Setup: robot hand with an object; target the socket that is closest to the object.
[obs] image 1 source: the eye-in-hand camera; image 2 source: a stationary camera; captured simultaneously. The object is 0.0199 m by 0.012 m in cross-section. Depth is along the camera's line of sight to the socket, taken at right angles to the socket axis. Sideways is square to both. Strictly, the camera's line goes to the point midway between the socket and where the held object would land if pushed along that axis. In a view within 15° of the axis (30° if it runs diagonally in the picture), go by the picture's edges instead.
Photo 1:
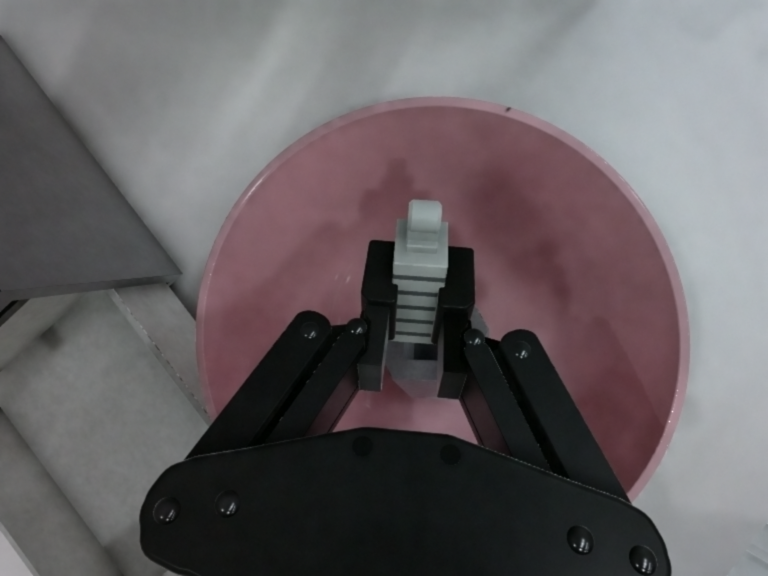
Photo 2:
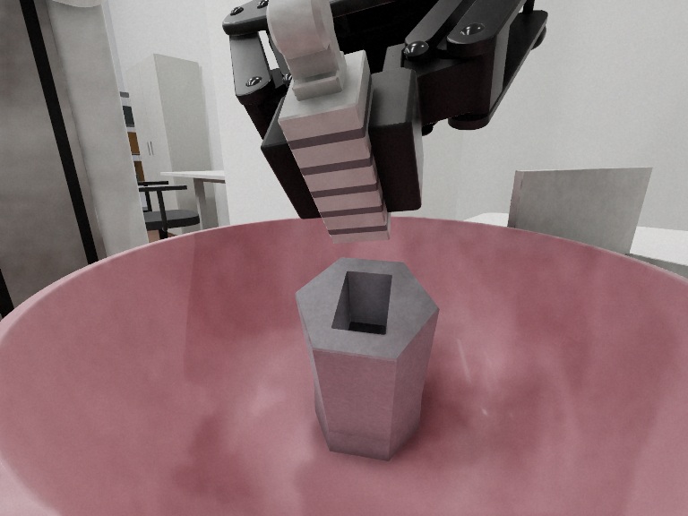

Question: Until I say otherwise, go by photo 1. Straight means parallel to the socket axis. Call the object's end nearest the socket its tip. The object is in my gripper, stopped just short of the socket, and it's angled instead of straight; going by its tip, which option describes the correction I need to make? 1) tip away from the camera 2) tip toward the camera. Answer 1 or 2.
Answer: 1
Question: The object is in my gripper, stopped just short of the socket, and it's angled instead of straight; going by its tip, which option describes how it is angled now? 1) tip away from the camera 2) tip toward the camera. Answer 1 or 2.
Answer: 2
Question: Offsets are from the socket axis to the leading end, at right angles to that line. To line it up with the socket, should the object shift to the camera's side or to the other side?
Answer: the other side
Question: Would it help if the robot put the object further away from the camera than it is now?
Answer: Yes
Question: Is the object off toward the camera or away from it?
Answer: toward
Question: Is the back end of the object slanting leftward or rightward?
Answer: It slants rightward.
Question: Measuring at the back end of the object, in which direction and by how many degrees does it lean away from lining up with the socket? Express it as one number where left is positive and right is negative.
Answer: -17°
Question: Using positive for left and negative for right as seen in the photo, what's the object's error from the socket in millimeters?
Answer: +1.4 mm
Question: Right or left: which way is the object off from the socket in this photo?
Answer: It's off to the left.
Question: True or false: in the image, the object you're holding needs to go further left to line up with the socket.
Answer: False
